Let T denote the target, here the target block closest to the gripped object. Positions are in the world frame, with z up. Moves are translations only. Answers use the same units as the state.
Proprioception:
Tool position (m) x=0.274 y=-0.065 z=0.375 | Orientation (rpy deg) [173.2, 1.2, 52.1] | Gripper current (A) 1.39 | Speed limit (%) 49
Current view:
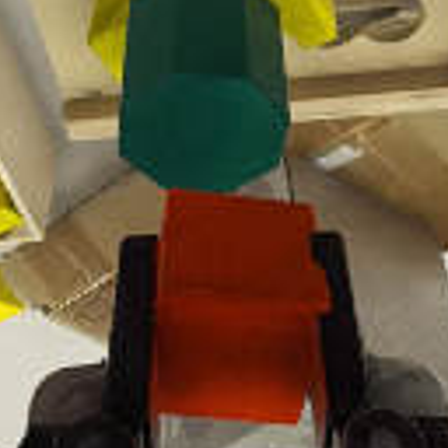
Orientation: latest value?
[173.2, 1.2, 52.1]
